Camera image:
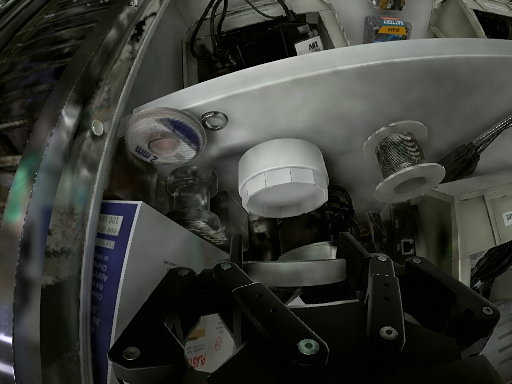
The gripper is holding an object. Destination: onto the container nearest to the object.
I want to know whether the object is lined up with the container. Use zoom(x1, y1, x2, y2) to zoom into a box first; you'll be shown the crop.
zoom(200, 130, 380, 310)
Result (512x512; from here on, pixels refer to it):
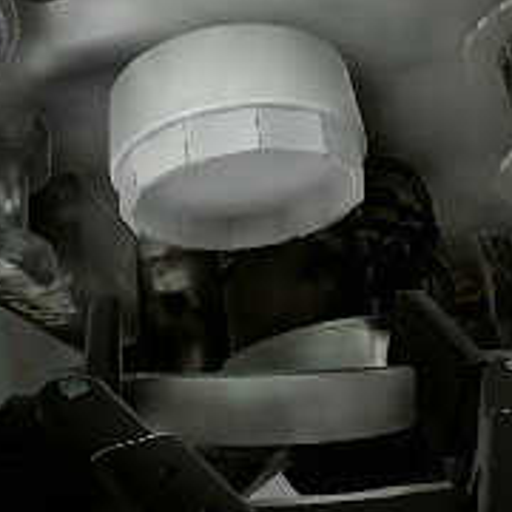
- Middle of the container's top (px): (245, 207)
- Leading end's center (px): (264, 371)
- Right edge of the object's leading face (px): (411, 364)
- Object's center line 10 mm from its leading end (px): (265, 418)
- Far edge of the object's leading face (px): (266, 368)
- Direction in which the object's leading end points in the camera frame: [-0.01, -0.97, 0.24]
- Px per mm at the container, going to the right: 4.3
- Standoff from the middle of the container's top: 38.6 mm
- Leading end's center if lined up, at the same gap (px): (265, 372)
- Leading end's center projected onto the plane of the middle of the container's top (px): (244, 207)

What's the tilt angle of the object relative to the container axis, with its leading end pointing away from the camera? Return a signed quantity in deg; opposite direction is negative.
-12

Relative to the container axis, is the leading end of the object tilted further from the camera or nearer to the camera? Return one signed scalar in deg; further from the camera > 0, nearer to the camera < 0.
-12

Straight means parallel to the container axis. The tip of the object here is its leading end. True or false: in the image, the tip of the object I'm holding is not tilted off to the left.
True

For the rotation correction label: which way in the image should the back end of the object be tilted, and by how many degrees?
Right, 5°

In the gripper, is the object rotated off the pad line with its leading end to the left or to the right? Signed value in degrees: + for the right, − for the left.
0
